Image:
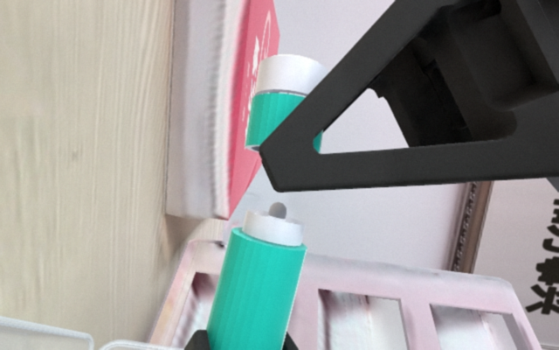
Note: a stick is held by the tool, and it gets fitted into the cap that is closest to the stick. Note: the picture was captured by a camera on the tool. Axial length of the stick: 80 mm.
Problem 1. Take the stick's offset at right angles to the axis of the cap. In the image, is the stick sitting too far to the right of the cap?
Yes
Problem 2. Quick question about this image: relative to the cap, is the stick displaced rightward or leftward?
It's displaced rightward.
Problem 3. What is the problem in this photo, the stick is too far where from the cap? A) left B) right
B
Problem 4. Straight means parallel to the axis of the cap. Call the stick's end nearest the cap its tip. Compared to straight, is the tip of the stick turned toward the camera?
Yes
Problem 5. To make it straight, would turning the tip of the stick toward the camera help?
No
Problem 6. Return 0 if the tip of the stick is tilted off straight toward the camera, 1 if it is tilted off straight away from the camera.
0
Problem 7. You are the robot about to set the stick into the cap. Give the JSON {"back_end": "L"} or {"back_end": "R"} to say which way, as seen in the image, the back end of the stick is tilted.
{"back_end": "L"}
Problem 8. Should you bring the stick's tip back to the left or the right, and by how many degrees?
The left, 6°
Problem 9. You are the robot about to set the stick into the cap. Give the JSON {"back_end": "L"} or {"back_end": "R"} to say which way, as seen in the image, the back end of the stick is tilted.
{"back_end": "L"}
